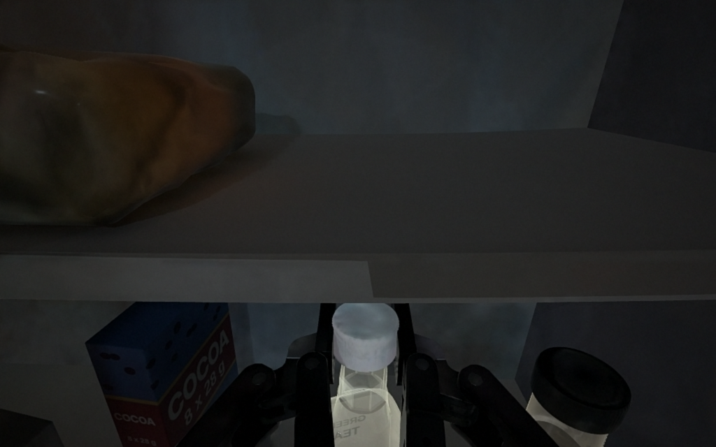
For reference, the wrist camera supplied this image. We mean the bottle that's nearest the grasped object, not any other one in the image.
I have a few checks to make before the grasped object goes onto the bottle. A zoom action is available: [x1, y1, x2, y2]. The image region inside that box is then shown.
[280, 280, 440, 440]
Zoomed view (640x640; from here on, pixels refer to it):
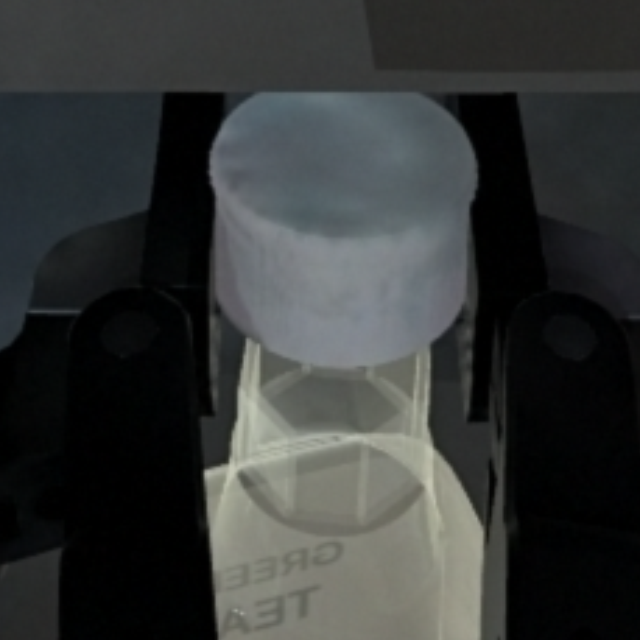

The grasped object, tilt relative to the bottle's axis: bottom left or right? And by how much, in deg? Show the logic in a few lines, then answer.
Bottom at (339, 267)
10 mm back along its center line: (341, 197)
If it were straight, that would be at (342, 199)
The difference has a component of 1.1 px left
At about 8.76 px/mm, that's 1.1 / 8.76 = 0.1 mm
Its back end leans asin(0.1 / 10) = 1° that way, so its bottom points right
=> right, 1°

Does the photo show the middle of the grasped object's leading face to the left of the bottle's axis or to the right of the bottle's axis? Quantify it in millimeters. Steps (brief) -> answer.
Bottom at (339, 267), bottle at (336, 364)
Gap along the axis ≈ 19.5 mm
Pushed straight on, it lands at (332, 391)
Its miss has a component of 2.6 px left
Scale that way ≈ 8.07 px/mm
Offset = 2.6 / 8.07 = 0.3 mm
=> left, 0.3 mm

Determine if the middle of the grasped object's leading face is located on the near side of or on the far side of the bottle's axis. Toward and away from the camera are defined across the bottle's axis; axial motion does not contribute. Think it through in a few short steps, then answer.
Bottom at (339, 267), bottle at (336, 364)
Gap along the axis ≈ 19.5 mm
Pushed straight on, it lands at (332, 391)
Its miss has a component of 27.3 px to the near side
Scale that way ≈ 6.45 px/mm
Offset = 27.3 / 6.45 = 4.2 mm
=> near side

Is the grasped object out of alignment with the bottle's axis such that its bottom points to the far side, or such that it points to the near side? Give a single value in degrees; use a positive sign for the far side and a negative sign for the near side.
-1
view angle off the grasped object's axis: 48°
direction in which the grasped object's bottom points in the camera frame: [-0.02, 0.93, 0.36]
